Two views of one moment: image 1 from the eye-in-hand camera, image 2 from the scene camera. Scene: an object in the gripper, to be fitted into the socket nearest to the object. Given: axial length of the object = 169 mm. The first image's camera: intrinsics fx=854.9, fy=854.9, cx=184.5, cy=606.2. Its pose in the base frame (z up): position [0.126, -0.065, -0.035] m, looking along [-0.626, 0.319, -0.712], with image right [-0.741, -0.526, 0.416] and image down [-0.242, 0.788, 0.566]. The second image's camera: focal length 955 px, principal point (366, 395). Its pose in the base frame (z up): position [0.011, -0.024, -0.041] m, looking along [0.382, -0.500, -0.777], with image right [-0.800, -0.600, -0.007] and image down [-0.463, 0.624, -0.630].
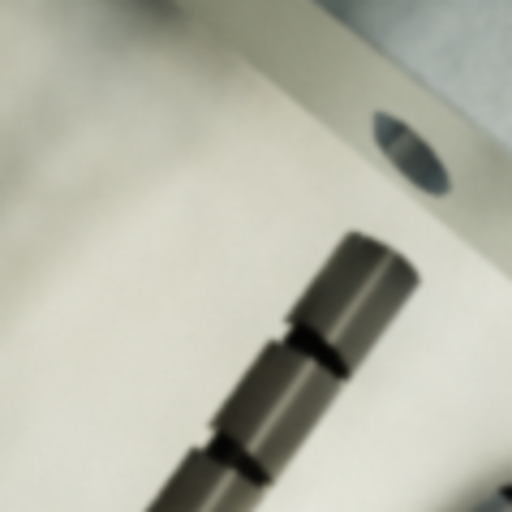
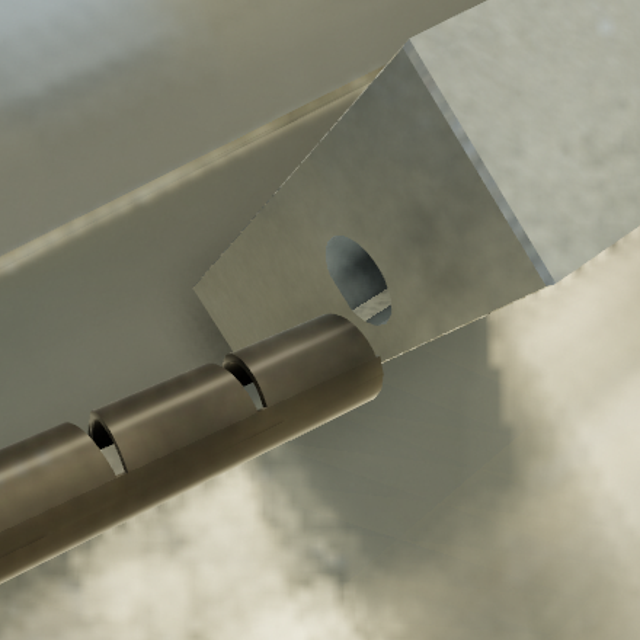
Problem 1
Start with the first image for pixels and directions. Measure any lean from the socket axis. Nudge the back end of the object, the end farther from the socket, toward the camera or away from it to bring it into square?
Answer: Away from it
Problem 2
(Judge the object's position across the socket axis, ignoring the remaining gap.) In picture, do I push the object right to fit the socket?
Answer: No
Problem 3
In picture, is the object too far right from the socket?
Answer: Yes
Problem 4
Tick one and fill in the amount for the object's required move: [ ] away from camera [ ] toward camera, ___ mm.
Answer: Toward camera, 5.4 mm
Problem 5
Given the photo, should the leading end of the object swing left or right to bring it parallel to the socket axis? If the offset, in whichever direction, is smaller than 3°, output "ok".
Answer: right
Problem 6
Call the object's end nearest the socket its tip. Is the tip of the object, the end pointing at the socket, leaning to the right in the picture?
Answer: No
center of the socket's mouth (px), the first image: (409, 155)
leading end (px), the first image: (387, 252)
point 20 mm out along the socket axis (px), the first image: (284, 298)
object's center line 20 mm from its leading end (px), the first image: (287, 390)
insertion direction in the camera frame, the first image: [0.67, -0.72, -0.18]
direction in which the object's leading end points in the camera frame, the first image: [0.59, -0.81, -0.03]
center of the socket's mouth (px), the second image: (358, 281)
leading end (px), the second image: (352, 355)
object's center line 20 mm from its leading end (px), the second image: (199, 424)
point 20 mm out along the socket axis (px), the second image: (218, 367)
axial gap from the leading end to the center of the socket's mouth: 7.3 mm
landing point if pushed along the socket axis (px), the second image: (401, 323)
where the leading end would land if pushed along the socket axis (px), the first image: (432, 203)
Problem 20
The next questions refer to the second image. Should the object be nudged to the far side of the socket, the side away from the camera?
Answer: Yes
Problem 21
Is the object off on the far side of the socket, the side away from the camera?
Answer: No
